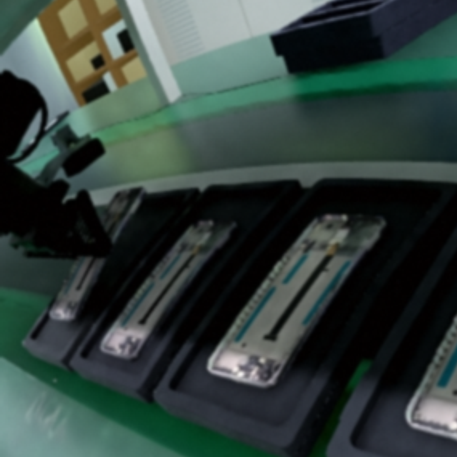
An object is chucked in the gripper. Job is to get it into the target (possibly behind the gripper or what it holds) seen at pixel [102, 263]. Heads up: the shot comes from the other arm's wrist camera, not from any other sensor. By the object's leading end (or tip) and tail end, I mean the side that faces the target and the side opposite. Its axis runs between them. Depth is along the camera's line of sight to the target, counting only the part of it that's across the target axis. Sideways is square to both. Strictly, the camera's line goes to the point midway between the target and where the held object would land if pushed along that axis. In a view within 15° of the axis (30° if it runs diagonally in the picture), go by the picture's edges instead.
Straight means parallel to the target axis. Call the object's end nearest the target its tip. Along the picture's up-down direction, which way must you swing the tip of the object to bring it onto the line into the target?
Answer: Downward
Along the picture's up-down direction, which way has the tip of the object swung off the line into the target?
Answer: Upward
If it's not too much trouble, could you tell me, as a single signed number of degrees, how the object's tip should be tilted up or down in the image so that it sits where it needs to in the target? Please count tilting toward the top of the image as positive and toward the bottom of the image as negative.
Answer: -11°
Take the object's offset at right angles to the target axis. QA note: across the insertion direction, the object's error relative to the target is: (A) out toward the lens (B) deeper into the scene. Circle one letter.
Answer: A
